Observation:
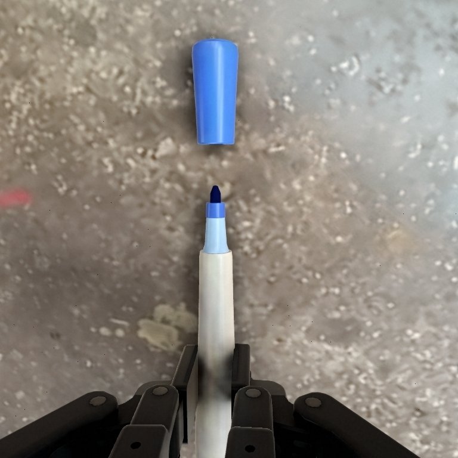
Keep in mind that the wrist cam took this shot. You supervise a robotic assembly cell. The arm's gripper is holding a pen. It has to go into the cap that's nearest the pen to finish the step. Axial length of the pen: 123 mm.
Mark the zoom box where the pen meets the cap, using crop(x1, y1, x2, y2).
crop(140, 130, 290, 280)
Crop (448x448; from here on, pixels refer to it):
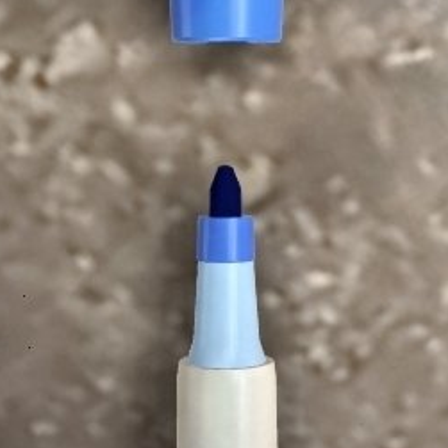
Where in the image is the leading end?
(225, 164)
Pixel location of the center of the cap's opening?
(226, 42)
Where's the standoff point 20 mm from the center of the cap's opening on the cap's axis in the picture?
(228, 189)
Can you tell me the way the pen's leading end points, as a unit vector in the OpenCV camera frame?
[0.00, -0.99, -0.13]
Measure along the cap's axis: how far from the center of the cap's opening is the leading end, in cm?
1.63 cm
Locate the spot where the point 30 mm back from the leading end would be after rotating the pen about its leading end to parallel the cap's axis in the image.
(227, 374)
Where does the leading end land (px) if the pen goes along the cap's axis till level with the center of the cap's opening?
(224, 42)
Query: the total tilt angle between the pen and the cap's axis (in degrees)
5°
